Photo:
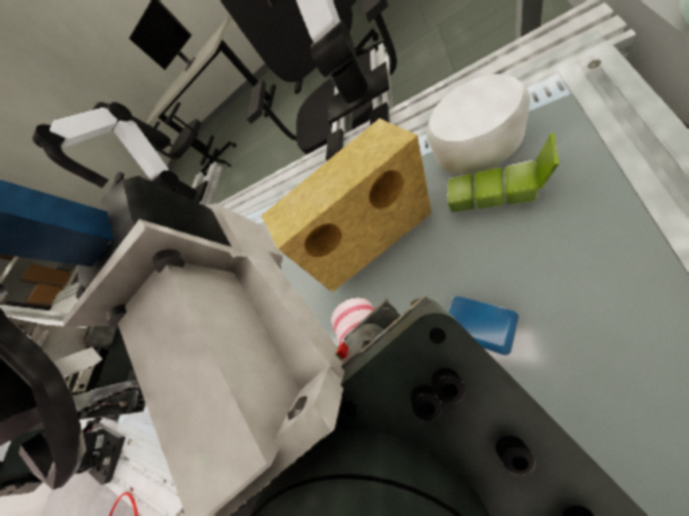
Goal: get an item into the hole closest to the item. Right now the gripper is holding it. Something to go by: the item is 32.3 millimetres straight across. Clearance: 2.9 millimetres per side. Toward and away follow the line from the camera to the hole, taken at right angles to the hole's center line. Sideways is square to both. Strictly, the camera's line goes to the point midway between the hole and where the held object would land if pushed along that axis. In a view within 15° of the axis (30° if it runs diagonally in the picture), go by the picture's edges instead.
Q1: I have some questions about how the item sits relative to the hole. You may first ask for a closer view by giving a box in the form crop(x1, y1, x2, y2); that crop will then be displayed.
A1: crop(200, 200, 370, 370)
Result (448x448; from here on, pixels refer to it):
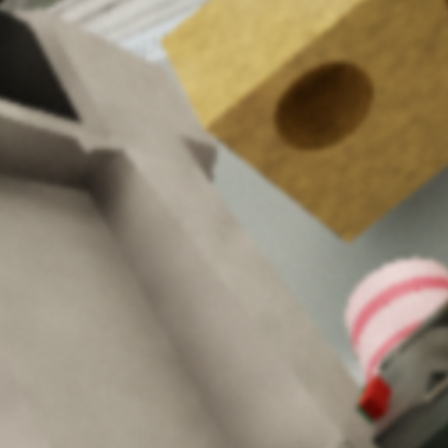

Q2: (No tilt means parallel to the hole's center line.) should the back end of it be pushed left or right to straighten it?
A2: right

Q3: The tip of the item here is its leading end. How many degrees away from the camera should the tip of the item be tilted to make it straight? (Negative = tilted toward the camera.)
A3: -14°

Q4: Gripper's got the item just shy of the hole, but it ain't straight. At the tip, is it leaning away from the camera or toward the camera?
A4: Away

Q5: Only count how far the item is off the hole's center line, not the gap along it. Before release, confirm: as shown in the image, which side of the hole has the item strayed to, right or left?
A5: Left
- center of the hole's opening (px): (325, 108)
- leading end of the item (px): (398, 298)
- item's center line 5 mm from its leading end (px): (405, 311)
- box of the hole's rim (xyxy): [274, 61, 373, 150]
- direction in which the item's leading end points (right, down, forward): [-0.31, -0.52, 0.79]
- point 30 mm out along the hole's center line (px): (364, 161)
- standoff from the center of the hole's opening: 75.0 mm
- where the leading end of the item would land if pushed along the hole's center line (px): (294, 136)
